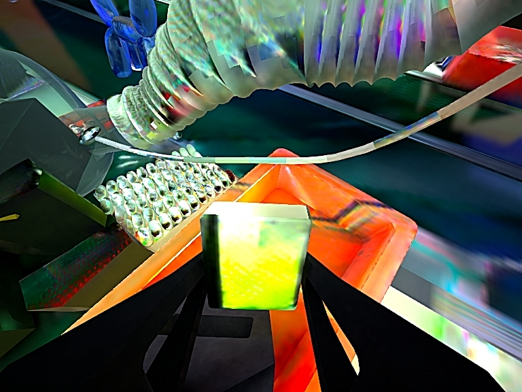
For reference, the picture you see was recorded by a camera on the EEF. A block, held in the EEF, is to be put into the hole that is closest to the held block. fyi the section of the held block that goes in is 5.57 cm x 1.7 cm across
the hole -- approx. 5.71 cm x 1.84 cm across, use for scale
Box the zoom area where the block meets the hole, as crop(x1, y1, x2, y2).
crop(90, 122, 360, 392)
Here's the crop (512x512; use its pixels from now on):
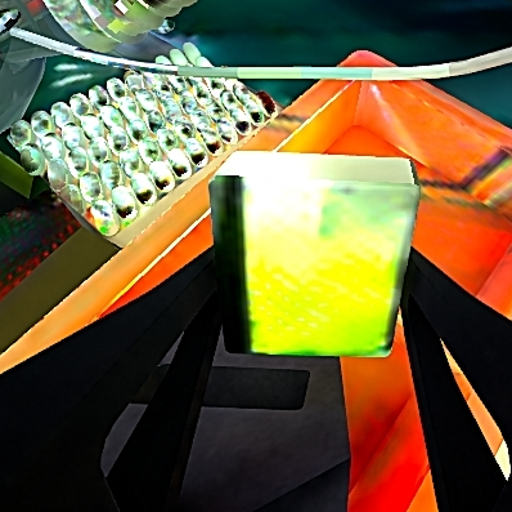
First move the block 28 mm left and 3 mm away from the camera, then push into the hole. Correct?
Not yet. Swing the block's back end 3° right and 22° away from the camera, pivoting on its leading end. Then make that move, and guide it straight in.
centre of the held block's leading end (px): (312,333)
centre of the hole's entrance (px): (226,385)
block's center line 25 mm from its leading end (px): (315,277)
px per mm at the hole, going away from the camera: 2.3
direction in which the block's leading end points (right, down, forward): [-0.06, 0.91, 0.40]
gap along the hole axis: 20 mm
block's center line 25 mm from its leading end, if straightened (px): (317,260)
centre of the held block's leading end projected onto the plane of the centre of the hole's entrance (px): (308,391)
